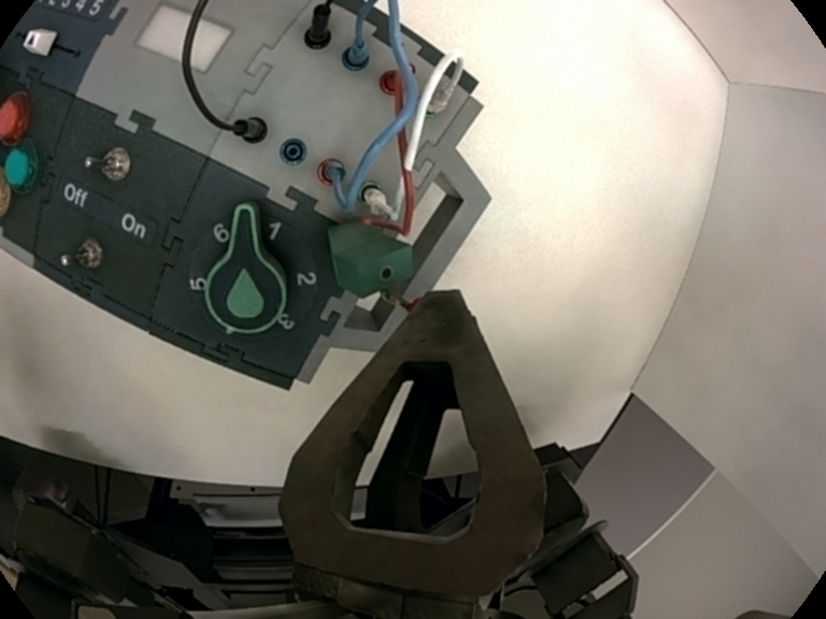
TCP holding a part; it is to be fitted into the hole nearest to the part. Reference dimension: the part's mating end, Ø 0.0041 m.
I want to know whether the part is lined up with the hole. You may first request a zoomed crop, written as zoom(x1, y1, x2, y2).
zoom(330, 240, 440, 350)
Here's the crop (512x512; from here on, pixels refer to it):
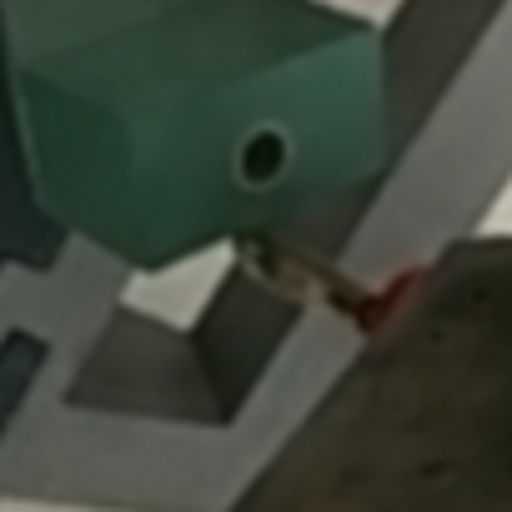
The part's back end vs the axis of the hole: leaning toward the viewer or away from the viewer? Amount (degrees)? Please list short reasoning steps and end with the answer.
Leading end at [240, 241]
10 mm back along its center line: [325, 290]
If it were straight, that would be at [322, 286]
The difference has a component of 5.1 px away from the viewer
At about 8.67 px/mm, that's 5.1 / 8.67 = 0.6 mm
Its back end leans asin(0.6 / 10) = 3° that way, so its leading end points toward the viewer
Answer: 3 degrees away
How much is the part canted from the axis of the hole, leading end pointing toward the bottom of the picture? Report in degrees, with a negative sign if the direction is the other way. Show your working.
Leading end at [240, 241]
10 mm back along its center line: [325, 290]
If it were straight, that would be at [322, 286]
The difference has a component of 2.8 px toward the bottom of the picture
At about 13.0 px/mm, that's 2.8 / 13.0 = 0.2 mm
Its back end leans asin(0.2 / 10) = 1° that way, so its leading end points toward the top of the picture
Answer: -1
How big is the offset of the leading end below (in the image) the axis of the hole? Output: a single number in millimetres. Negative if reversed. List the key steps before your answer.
Leading end at [240, 241], hole at [262, 157]
Gap along the axis ≈ 2.2 mm
Pushed straight in, it lands at [224, 232]
Its miss has a component of 84.2 px toward the bottom of the picture
Scale that way ≈ 12.21 px/mm
Offset = 84.2 / 12.21 = 6.9 mm
Answer: +6.9
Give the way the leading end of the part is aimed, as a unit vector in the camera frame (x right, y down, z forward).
[-0.70, -0.41, 0.58]
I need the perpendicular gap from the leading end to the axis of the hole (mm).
6.9
